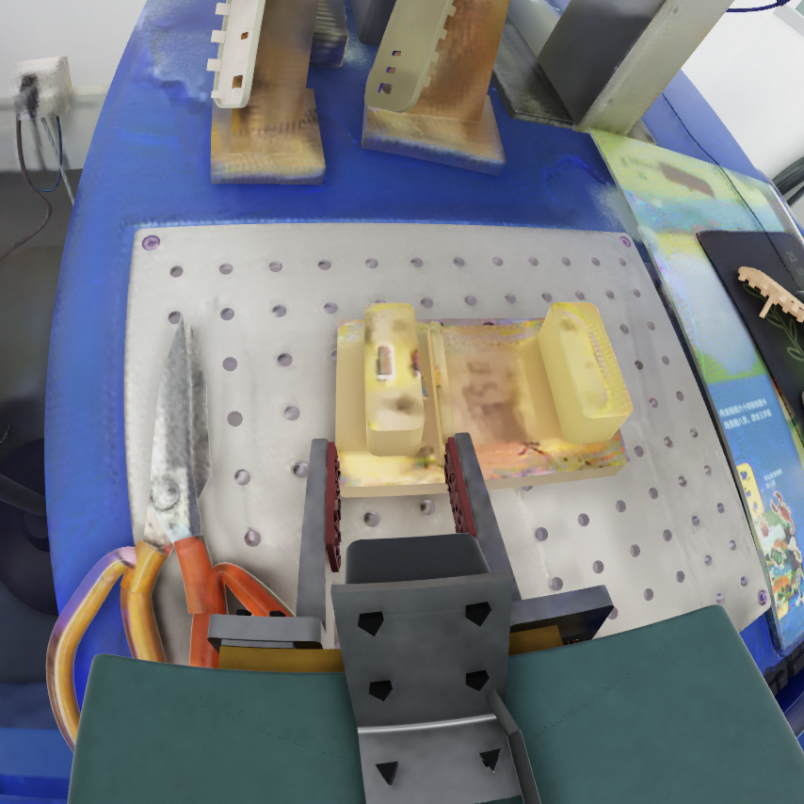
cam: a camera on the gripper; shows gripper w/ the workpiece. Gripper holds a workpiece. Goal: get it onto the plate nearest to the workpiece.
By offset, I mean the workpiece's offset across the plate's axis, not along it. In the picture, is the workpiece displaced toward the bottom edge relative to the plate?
No
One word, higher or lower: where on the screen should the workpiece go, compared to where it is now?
lower
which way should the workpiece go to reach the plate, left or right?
right
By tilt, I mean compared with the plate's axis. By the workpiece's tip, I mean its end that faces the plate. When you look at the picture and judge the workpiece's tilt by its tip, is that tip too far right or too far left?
The tip is too far right.
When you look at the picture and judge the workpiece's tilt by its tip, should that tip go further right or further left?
The tip should go further left.
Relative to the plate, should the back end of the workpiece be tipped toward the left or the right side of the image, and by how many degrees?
Toward the right side, 13 degrees
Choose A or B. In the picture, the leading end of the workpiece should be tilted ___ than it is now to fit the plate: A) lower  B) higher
B
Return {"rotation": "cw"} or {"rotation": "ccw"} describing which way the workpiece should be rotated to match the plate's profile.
{"rotation": "ccw"}
